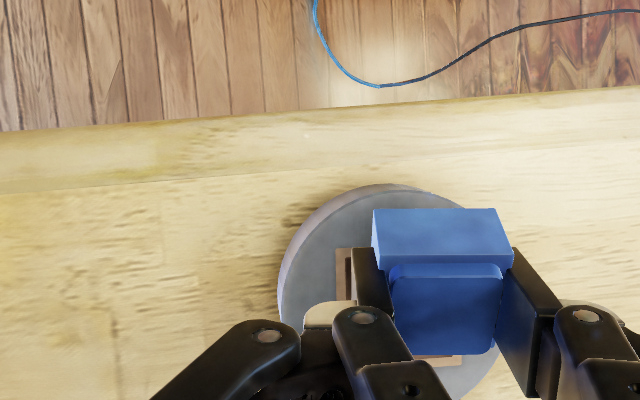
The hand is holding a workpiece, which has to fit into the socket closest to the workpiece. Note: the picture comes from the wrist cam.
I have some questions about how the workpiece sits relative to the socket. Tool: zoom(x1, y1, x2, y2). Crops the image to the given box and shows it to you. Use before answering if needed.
zoom(240, 0, 620, 380)
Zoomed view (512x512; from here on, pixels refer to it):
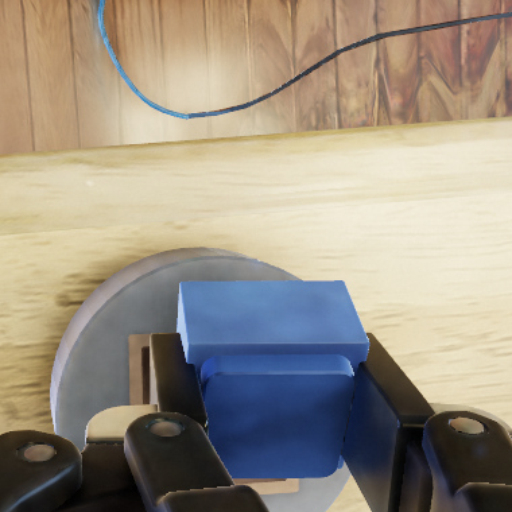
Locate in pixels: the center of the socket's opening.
(215, 415)
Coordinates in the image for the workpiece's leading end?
(254, 344)
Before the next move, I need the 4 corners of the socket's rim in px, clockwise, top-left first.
(141, 346), (286, 339), (286, 480), (144, 490)
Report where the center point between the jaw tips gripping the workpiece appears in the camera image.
(257, 375)
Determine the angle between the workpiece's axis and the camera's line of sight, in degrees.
40°
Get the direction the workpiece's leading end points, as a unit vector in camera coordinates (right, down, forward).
[-0.01, -0.56, 0.83]
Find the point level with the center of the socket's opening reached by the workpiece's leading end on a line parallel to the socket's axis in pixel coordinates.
(229, 326)
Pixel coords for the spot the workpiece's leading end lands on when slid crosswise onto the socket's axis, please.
(238, 442)
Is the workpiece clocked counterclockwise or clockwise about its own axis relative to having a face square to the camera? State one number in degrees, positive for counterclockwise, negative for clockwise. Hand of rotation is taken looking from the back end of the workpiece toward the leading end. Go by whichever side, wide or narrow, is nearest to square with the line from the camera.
-16
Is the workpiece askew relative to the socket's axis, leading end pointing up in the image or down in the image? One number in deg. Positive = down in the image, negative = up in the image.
-27
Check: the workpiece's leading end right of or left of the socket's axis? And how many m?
right, 0.0030 m
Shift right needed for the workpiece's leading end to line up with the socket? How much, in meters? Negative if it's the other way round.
-0.0030
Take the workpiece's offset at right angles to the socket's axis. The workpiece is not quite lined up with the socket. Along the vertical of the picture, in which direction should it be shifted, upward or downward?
Downward
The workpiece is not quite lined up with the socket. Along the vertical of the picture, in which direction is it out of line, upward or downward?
Upward
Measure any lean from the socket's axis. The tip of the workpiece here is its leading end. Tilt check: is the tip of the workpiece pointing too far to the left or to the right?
right
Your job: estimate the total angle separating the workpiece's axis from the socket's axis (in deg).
28°
